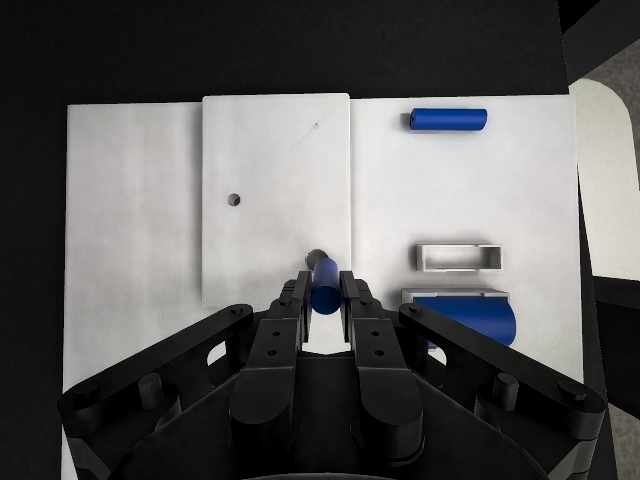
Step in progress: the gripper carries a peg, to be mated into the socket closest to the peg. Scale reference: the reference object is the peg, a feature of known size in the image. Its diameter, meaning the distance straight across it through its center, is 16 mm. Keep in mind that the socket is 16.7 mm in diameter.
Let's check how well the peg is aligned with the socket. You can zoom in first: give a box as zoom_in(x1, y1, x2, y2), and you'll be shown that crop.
zoom_in(260, 230, 360, 330)
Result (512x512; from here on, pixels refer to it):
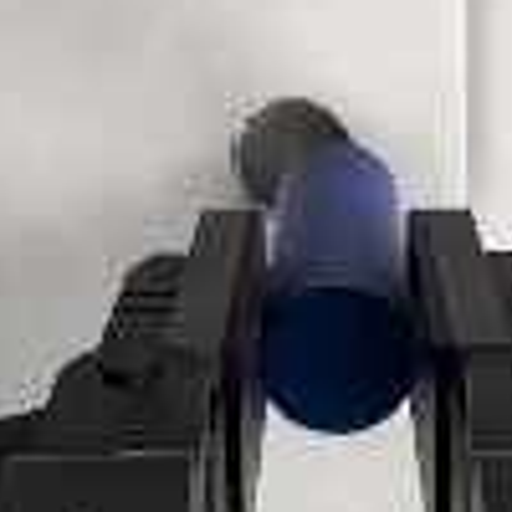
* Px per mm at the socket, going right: 7.3
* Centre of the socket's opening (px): [291, 160]
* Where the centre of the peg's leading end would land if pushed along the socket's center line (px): [339, 197]
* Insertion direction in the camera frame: [0.03, 0.02, 1.00]
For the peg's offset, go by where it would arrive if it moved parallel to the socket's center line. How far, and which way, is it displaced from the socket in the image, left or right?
7 mm right
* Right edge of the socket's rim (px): [353, 160]
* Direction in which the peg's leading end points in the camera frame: [0.03, -0.23, 0.97]
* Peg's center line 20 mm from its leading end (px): [338, 255]
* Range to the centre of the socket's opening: 19.7 cm
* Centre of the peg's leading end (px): [338, 200]
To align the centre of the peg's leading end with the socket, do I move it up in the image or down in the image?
Up
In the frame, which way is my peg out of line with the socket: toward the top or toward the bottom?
bottom
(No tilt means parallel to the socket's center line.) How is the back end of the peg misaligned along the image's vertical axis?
Tilted down
